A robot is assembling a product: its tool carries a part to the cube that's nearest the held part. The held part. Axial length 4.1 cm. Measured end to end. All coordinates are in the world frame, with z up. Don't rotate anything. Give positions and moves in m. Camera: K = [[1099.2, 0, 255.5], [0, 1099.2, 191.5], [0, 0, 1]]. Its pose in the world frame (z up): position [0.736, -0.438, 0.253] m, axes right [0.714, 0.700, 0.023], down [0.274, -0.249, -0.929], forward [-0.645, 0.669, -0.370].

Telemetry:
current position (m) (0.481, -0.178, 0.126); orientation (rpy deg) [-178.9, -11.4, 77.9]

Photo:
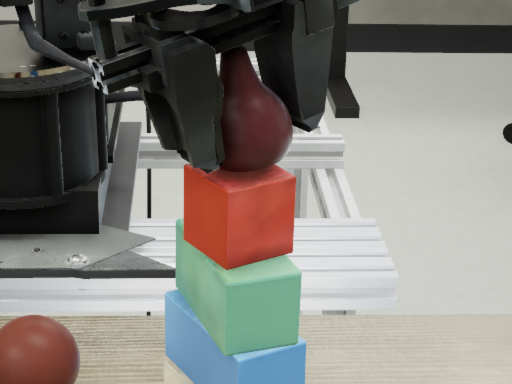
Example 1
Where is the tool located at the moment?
(0.481, -0.178, 0.126)

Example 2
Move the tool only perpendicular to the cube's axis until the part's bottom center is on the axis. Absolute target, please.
(0.480, -0.182, 0.126)
